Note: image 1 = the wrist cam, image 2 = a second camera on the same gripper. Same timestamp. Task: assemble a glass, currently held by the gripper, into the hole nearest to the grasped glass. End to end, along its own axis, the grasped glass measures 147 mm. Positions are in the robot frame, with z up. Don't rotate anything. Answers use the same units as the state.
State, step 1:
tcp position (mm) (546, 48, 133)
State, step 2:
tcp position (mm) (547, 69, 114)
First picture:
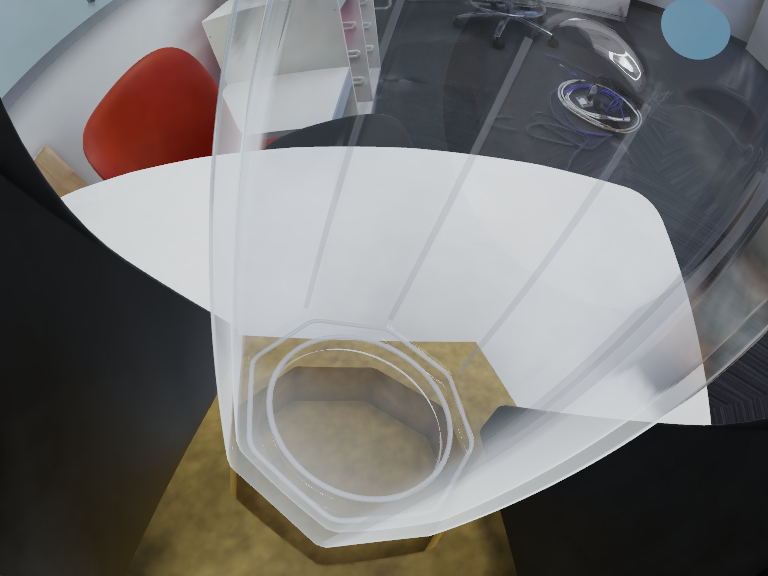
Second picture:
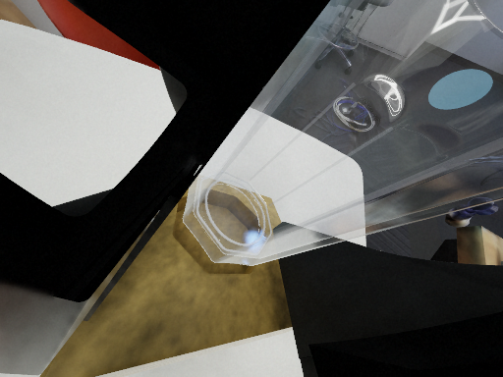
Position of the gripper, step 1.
(546, 48, 133)
